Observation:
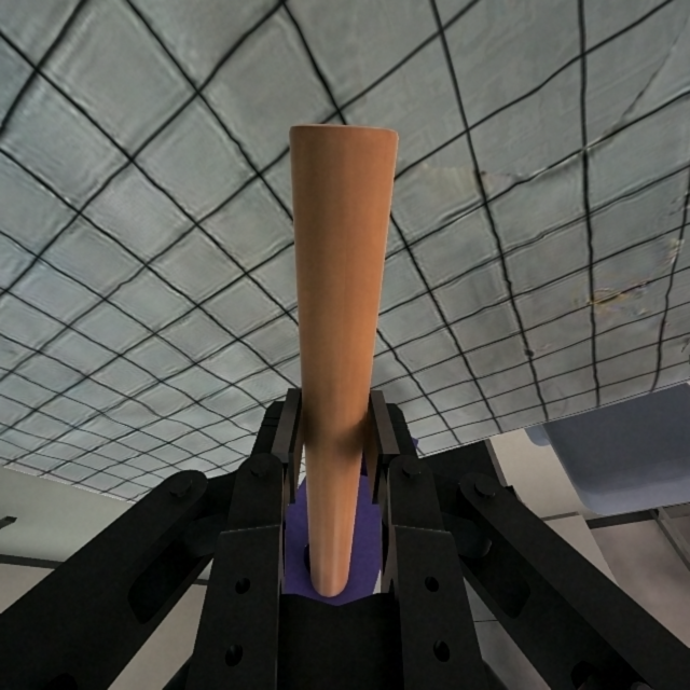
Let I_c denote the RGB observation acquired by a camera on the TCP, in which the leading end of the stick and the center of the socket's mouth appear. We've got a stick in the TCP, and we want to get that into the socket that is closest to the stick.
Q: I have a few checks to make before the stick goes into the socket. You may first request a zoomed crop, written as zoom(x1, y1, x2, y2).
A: zoom(270, 490, 440, 660)
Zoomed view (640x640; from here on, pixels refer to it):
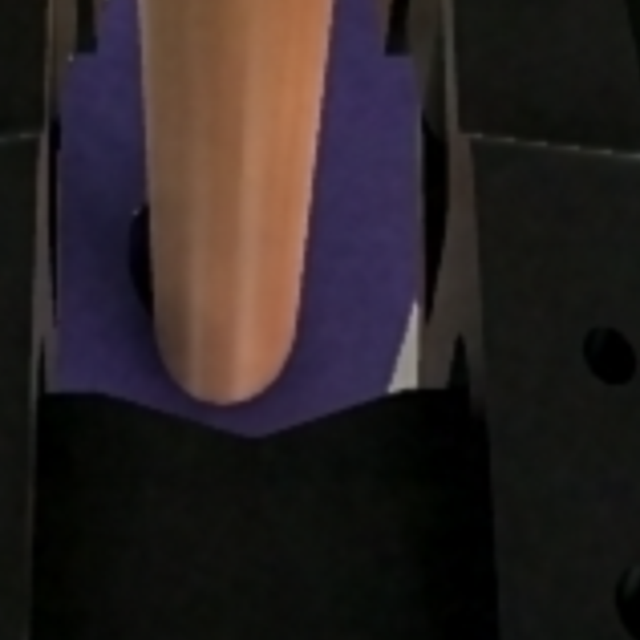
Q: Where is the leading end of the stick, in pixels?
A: (225, 319)
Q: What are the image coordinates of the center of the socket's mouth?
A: (206, 245)
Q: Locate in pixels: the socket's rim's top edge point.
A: (210, 155)
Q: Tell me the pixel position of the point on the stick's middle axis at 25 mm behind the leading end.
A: (227, 255)
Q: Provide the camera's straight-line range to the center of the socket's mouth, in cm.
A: 25.4 cm
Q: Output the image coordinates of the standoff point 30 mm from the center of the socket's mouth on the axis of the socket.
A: (233, 207)
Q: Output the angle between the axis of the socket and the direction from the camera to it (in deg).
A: 13
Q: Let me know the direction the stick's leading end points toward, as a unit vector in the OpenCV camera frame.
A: [-0.04, 0.83, 0.55]
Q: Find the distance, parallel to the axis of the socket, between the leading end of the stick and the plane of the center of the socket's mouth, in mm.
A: Can't tell exactly when looking along the axis: about 0 to 23 mm. A side view would settle it.
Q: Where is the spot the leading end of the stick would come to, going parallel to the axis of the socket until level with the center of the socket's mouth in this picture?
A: (222, 322)
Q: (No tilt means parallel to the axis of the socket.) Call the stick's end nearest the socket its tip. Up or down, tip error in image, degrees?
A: Down 12°
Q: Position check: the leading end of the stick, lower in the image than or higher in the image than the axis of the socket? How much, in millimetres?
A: 11 mm lower
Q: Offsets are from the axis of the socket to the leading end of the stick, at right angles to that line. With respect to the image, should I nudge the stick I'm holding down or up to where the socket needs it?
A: up
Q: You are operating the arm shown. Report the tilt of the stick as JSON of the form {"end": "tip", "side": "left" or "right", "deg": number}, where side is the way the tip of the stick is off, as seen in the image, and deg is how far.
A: {"end": "tip", "side": "right", "deg": 9}
